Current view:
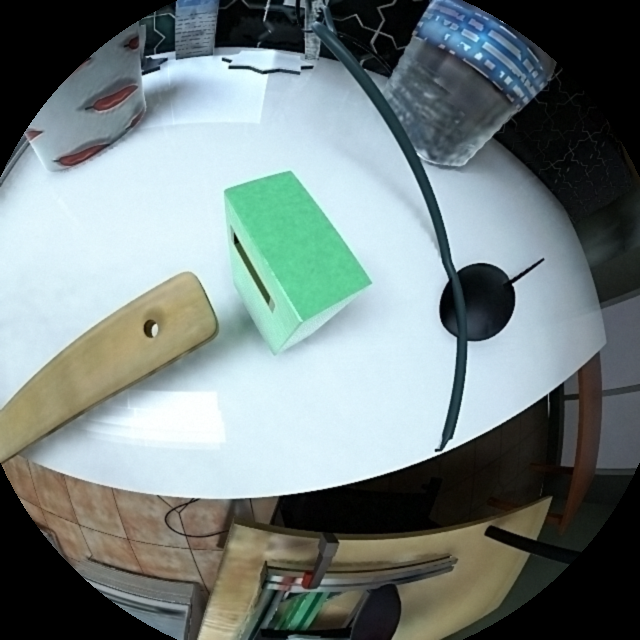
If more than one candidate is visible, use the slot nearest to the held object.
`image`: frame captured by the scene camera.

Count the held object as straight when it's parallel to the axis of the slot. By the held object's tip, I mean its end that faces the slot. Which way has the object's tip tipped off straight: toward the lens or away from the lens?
Toward the lens, by 2.0°.
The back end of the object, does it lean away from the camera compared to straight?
Yes
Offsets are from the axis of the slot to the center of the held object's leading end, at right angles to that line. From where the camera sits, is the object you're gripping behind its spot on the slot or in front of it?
Behind
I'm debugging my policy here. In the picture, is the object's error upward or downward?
Downward
